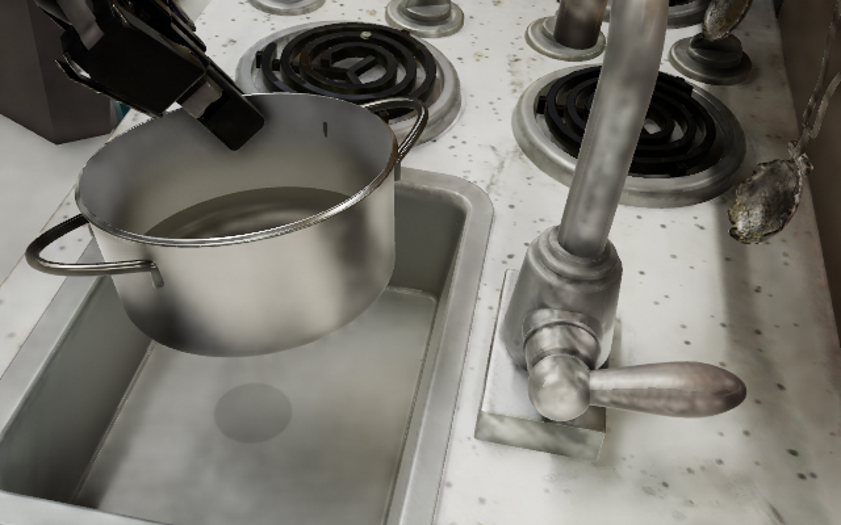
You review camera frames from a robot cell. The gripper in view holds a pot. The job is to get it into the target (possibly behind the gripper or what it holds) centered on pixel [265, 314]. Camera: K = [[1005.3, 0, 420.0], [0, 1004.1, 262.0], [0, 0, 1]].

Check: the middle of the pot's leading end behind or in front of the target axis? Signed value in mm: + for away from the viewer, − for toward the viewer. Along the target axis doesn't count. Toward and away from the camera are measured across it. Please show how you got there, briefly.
Leading end at (262, 284), target at (265, 314)
Gap along the axis ≈ 19.4 mm
Pushed straight in, it lands at (263, 315)
Its miss has a component of 0.9 px toward the viewer
Scale that way ≈ 1.57 px/mm
Offset = 0.9 / 1.57 = 0.6 mm
Answer: -0.6

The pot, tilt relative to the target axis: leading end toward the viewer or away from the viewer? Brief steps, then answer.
Leading end at (262, 284)
50 mm back along its center line: (242, 183)
If it were straight, that would be at (259, 193)
The difference has a component of 13.0 px away from the viewer
At about 1.51 px/mm, that's 13.0 / 1.51 = 8.6 mm
Its top leans asin(8.6 / 50) = 10° that way, so its leading end points toward the viewer
Answer: Toward

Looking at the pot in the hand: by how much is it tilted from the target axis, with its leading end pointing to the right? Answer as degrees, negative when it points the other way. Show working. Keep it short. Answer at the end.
Leading end at (262, 284)
50 mm back along its center line: (242, 183)
If it were straight, that would be at (259, 193)
The difference has a component of 16.2 px to the left
At about 2.49 px/mm, that's 16.2 / 2.49 = 6.5 mm
Its top leans asin(6.5 / 50) = 7° that way, so its leading end points to the right
Answer: 7

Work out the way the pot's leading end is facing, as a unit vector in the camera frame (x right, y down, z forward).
[0.08, 0.84, 0.54]

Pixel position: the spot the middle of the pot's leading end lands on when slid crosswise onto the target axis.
(264, 283)
